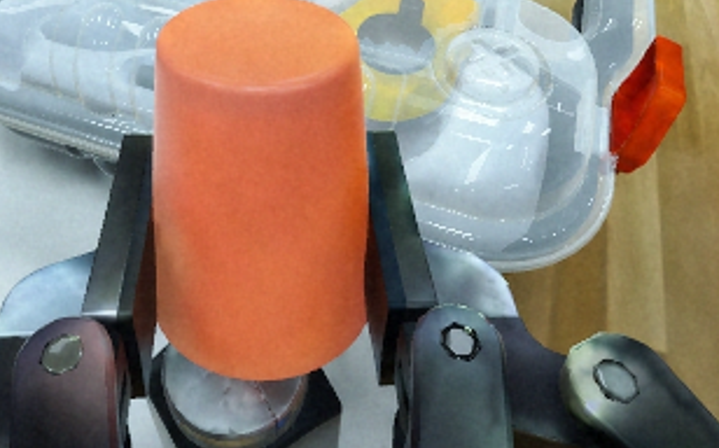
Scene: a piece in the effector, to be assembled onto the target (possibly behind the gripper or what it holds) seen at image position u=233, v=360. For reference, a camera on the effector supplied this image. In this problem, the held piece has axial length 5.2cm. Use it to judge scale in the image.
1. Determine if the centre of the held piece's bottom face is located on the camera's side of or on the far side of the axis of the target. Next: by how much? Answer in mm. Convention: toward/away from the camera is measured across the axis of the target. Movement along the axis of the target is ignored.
Far side, 1.0 mm
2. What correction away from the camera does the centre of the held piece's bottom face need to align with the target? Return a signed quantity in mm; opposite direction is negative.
-1.0
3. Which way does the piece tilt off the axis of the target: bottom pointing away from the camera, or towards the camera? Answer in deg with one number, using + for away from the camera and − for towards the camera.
-13.8
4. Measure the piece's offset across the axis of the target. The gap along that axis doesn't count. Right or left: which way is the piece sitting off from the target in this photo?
right
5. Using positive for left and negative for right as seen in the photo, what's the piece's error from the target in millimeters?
-7.2 mm
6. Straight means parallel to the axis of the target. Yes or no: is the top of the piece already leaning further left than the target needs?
no
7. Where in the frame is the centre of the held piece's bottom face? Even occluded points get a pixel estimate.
(263, 282)
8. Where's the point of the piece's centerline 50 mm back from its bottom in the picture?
(258, 45)
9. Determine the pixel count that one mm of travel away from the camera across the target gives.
4.9
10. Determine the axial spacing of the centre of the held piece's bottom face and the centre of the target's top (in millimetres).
28.6 mm
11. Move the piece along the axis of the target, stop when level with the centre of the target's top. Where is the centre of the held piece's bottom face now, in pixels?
(267, 349)
